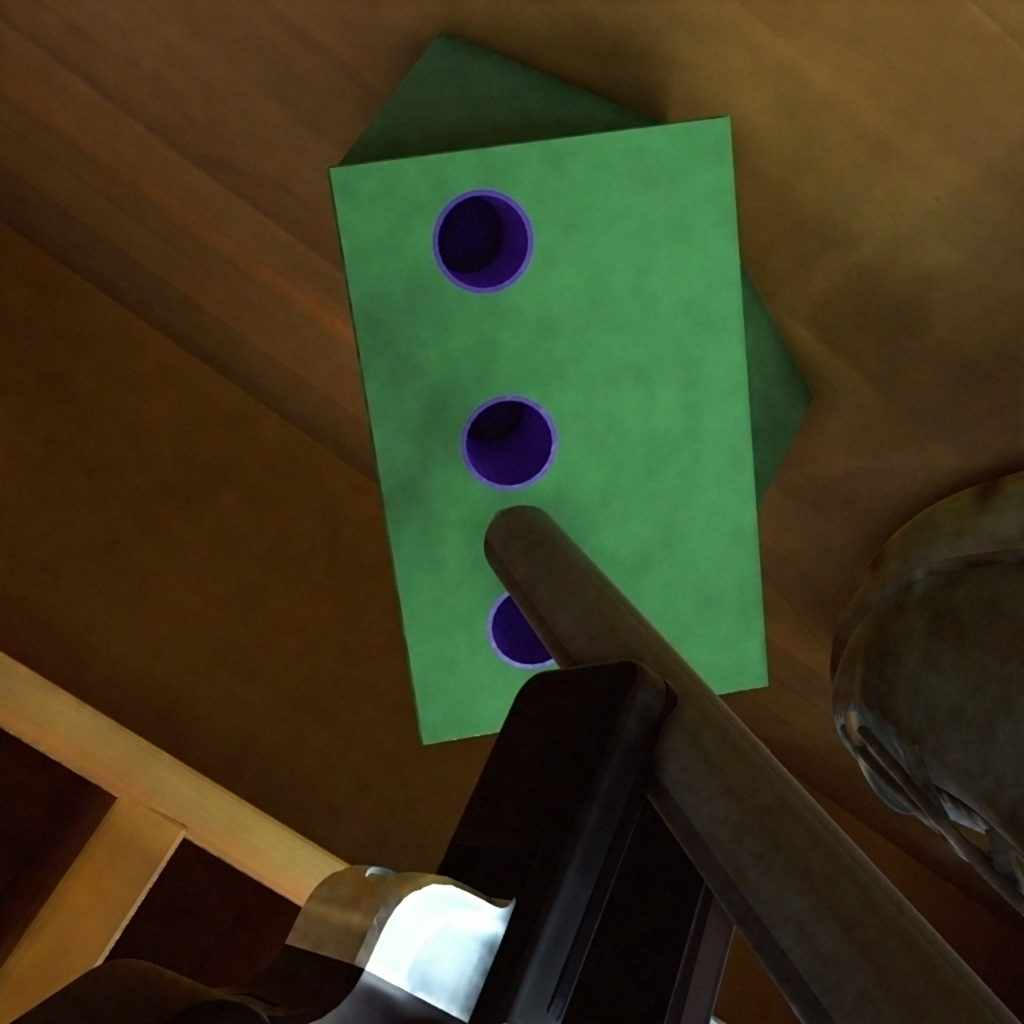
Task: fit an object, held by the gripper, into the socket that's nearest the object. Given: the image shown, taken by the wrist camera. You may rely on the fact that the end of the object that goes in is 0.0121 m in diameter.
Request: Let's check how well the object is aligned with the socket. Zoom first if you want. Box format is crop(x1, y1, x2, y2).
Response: crop(360, 290, 720, 650)
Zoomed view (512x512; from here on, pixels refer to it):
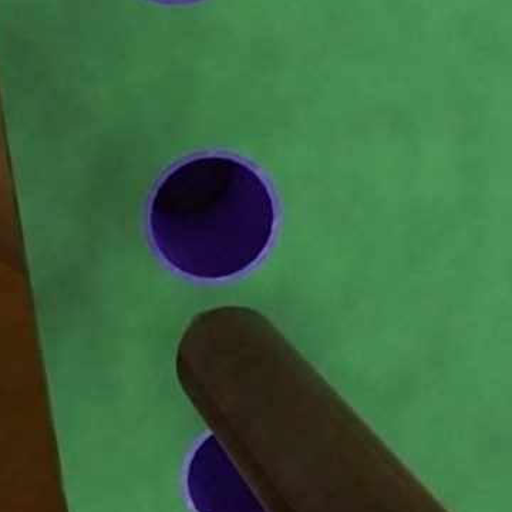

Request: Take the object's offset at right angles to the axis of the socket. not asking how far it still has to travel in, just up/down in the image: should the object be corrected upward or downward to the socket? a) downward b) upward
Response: b

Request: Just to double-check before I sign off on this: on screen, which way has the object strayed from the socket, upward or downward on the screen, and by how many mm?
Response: Downward, 8.9 mm

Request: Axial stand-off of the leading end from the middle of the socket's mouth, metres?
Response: Can't tell exactly from nearly end-on: roughly 0.0050 to 0.0270 m. A look from the side would settle it.
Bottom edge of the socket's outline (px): (212, 278)
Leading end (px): (202, 323)

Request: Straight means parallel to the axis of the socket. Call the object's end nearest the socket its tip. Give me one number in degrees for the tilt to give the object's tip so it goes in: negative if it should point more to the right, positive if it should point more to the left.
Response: -8°
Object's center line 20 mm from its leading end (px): (250, 384)
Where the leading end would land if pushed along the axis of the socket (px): (187, 288)
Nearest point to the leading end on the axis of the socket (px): (228, 247)
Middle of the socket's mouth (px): (212, 218)

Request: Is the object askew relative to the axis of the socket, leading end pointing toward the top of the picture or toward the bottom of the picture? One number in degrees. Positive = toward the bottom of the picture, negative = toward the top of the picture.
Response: -3

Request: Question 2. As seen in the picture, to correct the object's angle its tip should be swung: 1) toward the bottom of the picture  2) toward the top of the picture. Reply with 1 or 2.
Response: 1
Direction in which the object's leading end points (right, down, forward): [-0.26, -0.31, 0.92]
